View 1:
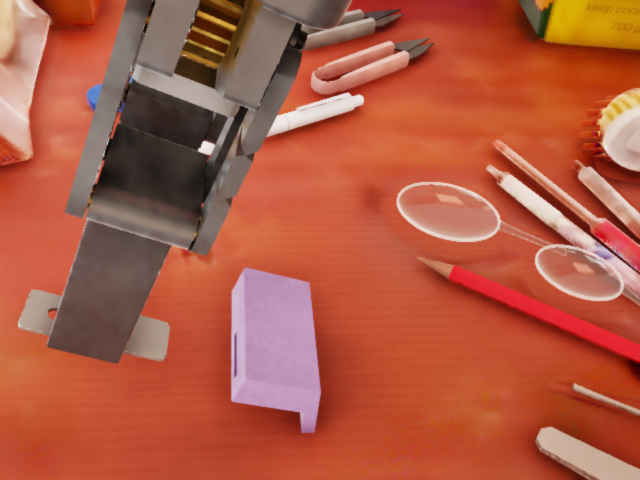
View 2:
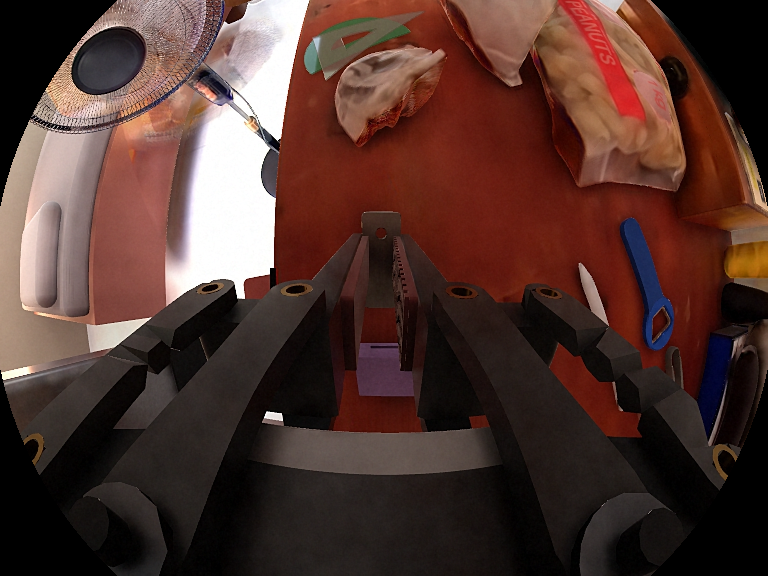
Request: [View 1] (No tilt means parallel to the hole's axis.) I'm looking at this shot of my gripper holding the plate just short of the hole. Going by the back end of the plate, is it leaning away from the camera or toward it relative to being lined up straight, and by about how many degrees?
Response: Away from the camera, 2°

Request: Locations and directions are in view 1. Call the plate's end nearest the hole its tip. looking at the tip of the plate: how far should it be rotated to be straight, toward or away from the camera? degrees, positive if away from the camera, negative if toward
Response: +2°

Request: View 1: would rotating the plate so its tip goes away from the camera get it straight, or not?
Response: yes

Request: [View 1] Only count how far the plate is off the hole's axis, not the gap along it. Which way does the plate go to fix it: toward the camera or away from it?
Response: Away from the camera, 3.3 mm.

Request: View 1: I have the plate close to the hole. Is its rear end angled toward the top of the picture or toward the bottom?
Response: Top

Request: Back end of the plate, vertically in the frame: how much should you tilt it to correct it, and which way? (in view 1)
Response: 3°, down

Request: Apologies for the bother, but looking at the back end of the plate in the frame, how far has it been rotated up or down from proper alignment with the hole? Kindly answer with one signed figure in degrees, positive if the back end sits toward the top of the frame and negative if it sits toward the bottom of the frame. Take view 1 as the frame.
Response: +3°
